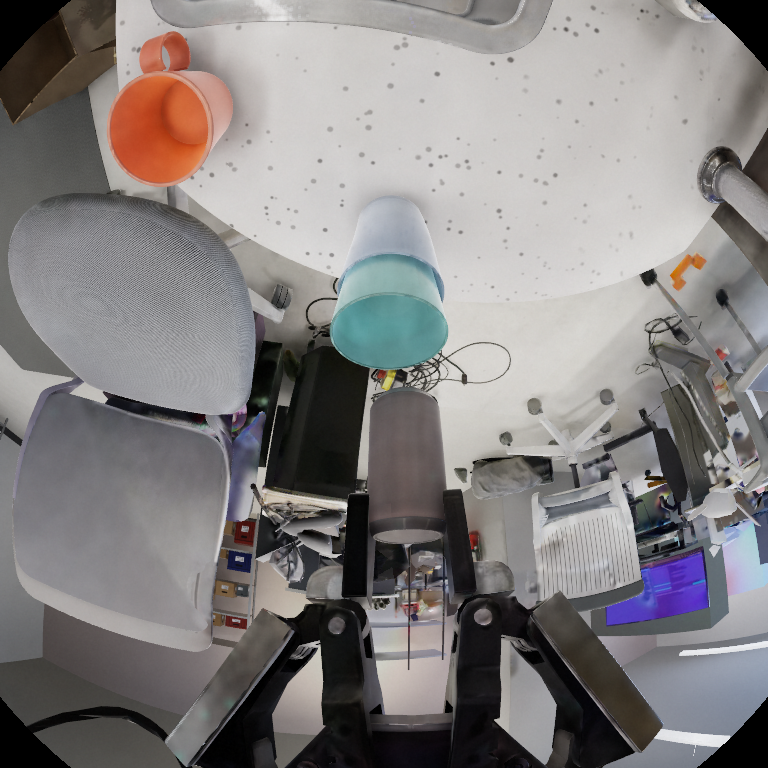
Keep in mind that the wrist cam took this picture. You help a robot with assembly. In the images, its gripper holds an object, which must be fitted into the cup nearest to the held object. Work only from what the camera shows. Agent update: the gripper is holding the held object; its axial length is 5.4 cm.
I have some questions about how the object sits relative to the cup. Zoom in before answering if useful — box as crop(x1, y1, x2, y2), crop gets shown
crop(100, 230, 540, 670)
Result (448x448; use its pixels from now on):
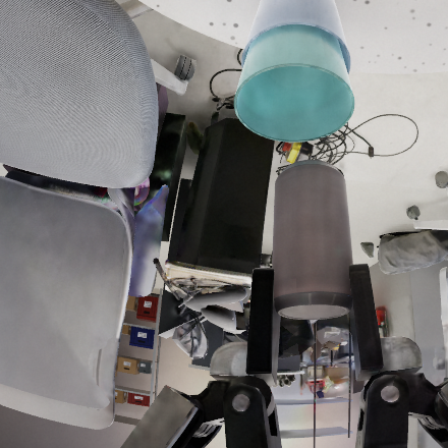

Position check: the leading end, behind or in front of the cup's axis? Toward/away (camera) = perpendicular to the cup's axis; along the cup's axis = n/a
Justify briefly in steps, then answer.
Leading end at [310, 177], cup at [294, 108]
Gap along the axis ≈ 22.2 mm
Pushed straight in, it lands at [309, 133]
Its miss has a component of 25.1 px away from the viewer
Scale that way ≈ 1.52 px/mm
Offset = 25.1 / 1.52 = 16.5 mm
Final answer: behind

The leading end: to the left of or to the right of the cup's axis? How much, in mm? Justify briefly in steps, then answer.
Leading end at [310, 177], cup at [294, 108]
Gap along the axis ≈ 22.2 mm
Pushed straight in, it lands at [309, 133]
Its miss has a component of 14.5 px to the right
Scale that way ≈ 2.42 px/mm
Offset = 14.5 / 2.42 = 6.0 mm
Final answer: 6.0 mm right

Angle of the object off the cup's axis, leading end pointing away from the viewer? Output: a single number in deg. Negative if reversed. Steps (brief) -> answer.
If it were straight, the object would be seen about 60° from end-on
It's seen about 55° from end-on
Its back end leans 60 - 55 = 5° toward the viewer, so its leading end points away from the viewer
Final answer: 5

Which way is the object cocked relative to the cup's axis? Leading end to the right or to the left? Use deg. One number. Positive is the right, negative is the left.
-1
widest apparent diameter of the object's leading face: 62 px
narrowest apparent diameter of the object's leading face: 35 px
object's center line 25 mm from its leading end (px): [311, 234]
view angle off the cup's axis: 49°
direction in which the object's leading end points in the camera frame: [0.01, -0.79, 0.62]
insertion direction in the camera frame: [0.01, -0.84, 0.55]
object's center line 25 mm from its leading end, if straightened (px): [311, 236]
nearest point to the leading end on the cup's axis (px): [294, 154]
